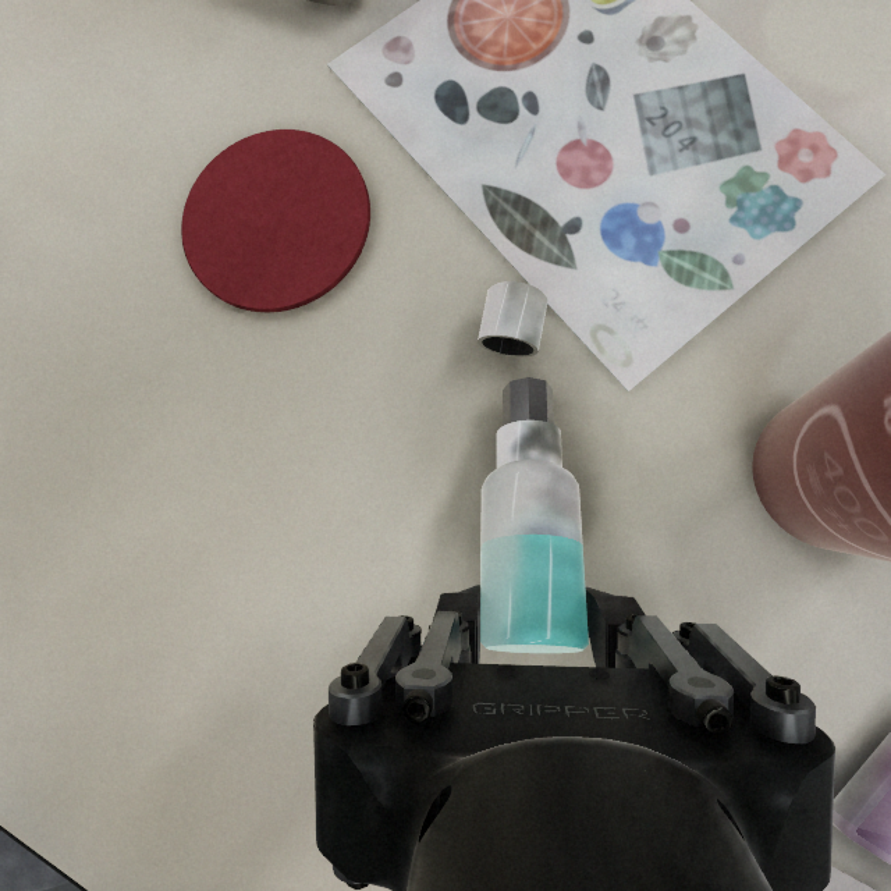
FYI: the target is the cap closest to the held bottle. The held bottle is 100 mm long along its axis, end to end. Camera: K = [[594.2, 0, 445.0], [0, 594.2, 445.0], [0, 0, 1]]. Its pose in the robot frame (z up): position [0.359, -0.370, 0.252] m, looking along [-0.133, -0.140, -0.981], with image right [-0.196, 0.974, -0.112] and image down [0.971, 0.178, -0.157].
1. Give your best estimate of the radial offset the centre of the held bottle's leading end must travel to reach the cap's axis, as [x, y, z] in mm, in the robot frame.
[0.0, -10.9, 3.1]
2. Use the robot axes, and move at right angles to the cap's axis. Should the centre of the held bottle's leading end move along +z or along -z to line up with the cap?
+z
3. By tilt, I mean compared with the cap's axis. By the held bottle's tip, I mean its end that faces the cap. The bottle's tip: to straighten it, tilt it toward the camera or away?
Toward, by 15°.
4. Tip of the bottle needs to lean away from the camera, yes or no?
No
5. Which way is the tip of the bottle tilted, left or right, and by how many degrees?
Left, 10 degrees
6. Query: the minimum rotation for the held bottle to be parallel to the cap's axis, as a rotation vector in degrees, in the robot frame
[0, 14, -11]
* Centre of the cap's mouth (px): (507, 346)
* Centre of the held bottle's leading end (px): (527, 389)
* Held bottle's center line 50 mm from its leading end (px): (530, 508)
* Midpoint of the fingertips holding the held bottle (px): (530, 590)
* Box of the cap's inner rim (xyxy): [481, 336, 533, 355]
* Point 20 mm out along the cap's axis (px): (498, 393)
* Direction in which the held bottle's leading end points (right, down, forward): [0.03, -0.92, 0.40]
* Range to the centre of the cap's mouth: 24.6 cm
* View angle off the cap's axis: 72 deg
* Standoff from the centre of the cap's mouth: 15.5 mm
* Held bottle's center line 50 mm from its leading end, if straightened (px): (504, 511)
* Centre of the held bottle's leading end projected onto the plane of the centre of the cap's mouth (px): (534, 353)
